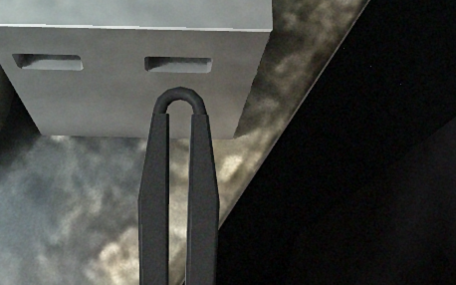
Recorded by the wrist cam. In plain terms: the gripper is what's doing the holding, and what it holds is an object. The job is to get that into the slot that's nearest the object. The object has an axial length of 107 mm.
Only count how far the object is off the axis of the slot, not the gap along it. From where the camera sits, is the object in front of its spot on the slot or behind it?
in front
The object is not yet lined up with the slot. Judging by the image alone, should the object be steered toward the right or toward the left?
Toward the left
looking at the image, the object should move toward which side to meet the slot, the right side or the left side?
the left side
